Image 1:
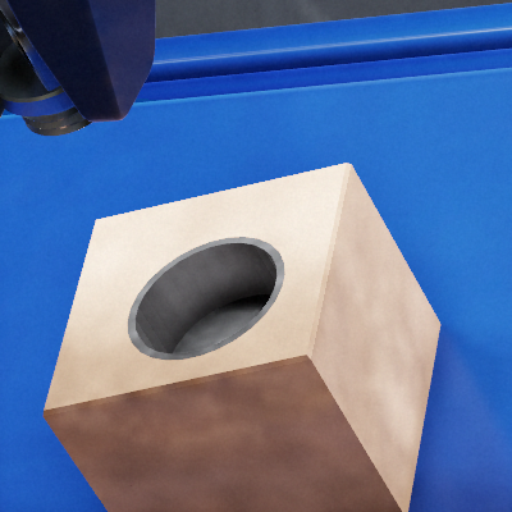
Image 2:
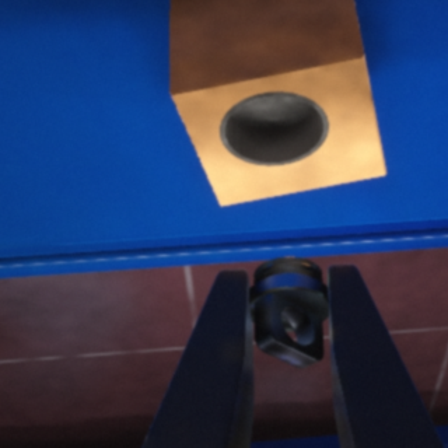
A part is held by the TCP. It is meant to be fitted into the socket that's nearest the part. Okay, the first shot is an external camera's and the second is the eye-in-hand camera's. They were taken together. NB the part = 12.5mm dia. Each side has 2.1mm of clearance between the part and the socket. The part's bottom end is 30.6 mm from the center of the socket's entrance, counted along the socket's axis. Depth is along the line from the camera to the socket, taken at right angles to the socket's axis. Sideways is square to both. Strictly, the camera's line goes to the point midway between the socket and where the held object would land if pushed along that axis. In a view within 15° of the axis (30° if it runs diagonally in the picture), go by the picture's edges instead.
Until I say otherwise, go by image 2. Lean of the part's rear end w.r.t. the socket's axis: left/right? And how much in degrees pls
left, 3 deg
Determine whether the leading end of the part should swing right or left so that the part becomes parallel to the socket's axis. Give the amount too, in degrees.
left, 3 deg
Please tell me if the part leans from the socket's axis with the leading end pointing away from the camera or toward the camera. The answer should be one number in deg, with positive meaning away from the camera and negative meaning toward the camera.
0
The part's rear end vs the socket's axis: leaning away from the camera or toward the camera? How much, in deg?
0 deg
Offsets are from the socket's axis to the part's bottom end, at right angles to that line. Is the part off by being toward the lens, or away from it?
Toward the lens, 2 mm.
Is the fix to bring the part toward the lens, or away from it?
Away from the lens, 2 mm.
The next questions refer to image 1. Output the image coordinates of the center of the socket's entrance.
x=205, y=297
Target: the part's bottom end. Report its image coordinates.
x=71, y=104
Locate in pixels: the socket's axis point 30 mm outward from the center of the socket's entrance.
x=81, y=95
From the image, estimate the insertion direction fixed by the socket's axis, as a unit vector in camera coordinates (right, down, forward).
[0.32, 0.67, 0.67]
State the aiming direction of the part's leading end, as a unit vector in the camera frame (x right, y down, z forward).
[0.26, 0.68, 0.69]
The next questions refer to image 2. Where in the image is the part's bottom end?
x=288, y=274
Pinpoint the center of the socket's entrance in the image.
x=274, y=130
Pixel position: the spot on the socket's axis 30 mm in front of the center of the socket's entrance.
x=288, y=278
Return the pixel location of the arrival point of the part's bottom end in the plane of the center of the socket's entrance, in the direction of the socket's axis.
x=274, y=122
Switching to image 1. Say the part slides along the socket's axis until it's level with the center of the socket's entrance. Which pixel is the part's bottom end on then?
x=199, y=310
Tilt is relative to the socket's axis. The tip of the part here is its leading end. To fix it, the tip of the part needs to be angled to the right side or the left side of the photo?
It needs to be angled to the right side.
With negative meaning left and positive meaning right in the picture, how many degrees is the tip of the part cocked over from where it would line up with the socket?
-3°
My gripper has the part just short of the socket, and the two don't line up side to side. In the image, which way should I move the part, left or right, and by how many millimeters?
Right, 1 mm
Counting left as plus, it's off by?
1 mm
